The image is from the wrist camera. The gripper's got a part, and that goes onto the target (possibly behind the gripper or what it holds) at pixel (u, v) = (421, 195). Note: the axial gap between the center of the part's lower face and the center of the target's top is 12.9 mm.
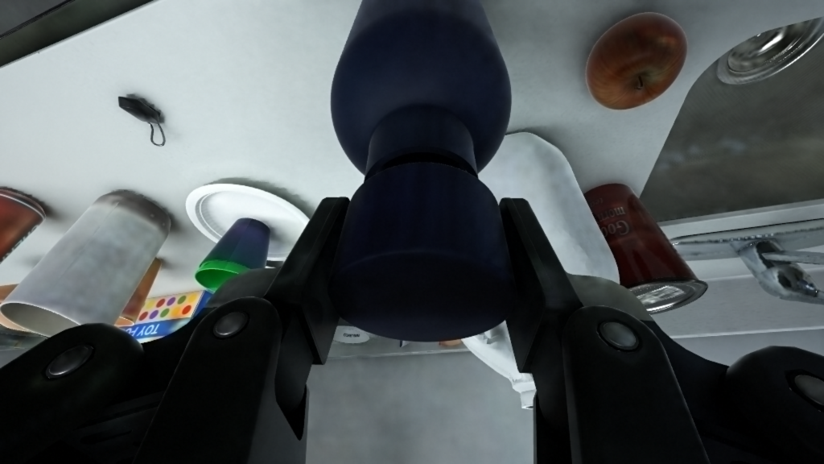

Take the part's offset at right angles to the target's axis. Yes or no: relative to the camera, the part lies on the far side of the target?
No
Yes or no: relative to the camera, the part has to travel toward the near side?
No
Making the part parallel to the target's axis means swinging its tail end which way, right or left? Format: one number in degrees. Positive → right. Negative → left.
1
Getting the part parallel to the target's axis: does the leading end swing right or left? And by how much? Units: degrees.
left, 1°
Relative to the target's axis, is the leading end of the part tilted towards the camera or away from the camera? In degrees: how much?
away, 4°
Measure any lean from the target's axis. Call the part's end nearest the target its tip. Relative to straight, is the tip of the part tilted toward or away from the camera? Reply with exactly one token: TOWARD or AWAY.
AWAY
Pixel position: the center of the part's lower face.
x=422, y=223
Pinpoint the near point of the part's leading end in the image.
x=422, y=160
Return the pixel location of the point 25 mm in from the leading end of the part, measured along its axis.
x=420, y=303
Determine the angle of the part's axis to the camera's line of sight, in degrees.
47°
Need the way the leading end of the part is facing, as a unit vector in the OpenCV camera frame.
[0.04, -0.75, 0.66]
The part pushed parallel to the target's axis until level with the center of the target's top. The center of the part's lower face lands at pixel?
x=422, y=191
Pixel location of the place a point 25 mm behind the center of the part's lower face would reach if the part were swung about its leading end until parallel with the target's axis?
x=423, y=306
